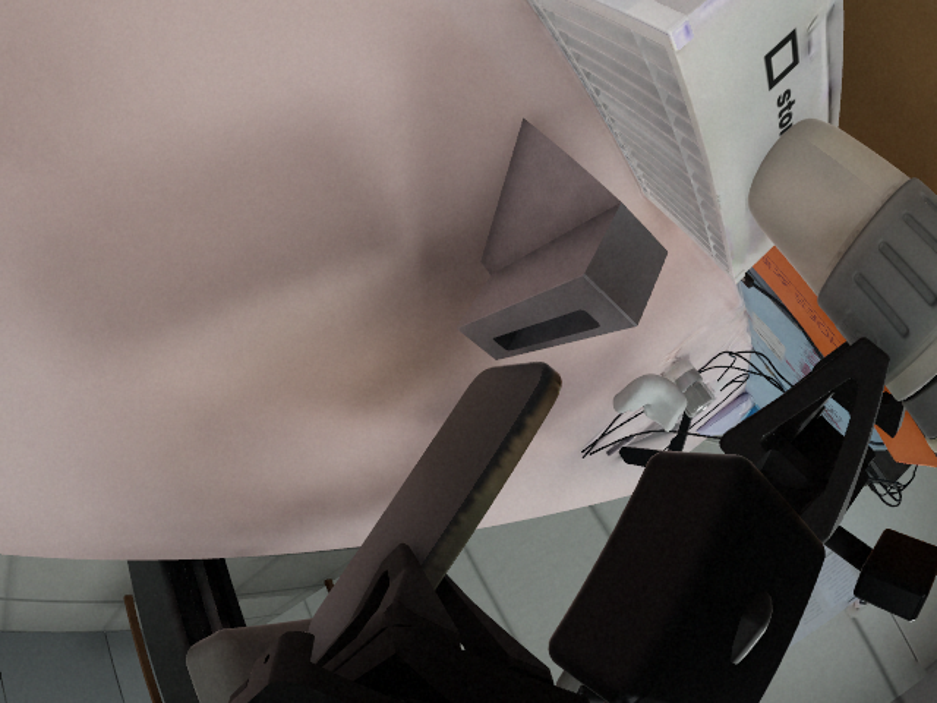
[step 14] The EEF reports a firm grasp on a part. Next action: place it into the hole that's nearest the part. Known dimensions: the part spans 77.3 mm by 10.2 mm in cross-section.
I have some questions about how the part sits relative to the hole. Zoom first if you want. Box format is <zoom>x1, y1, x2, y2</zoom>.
<zoom>350, 220, 750, 620</zoom>
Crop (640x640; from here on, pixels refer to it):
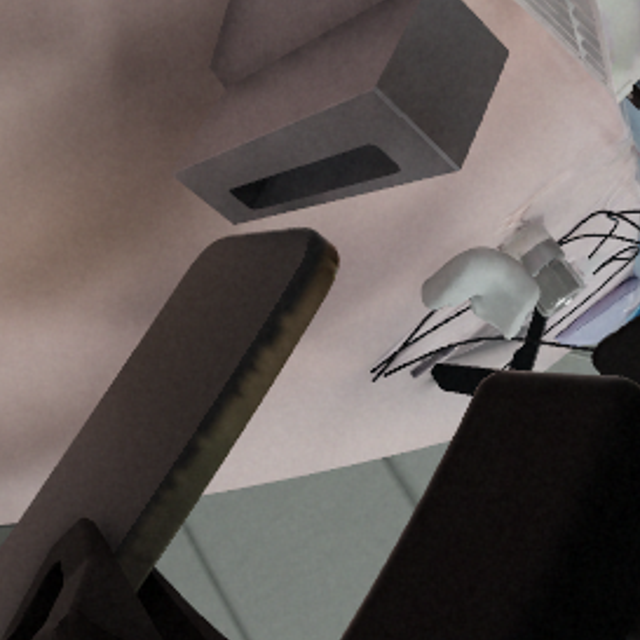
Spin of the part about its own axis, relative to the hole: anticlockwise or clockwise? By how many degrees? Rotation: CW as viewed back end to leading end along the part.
anticlockwise, 2°
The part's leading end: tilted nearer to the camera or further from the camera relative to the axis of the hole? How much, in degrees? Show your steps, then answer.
If it were straight, the part would be seen about 68° from end-on
It's seen about 73° from end-on
Its back end leans 73 - 68 = 5° further from the camera, so its leading end points nearer to the camera
So: nearer, 5°
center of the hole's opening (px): (303, 182)
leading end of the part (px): (273, 238)
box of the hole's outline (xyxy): [226, 142, 404, 211]
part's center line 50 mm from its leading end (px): (177, 388)
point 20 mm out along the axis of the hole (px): (272, 237)
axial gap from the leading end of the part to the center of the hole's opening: 20.0 mm
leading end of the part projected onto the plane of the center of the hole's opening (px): (304, 183)
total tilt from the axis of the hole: 5°
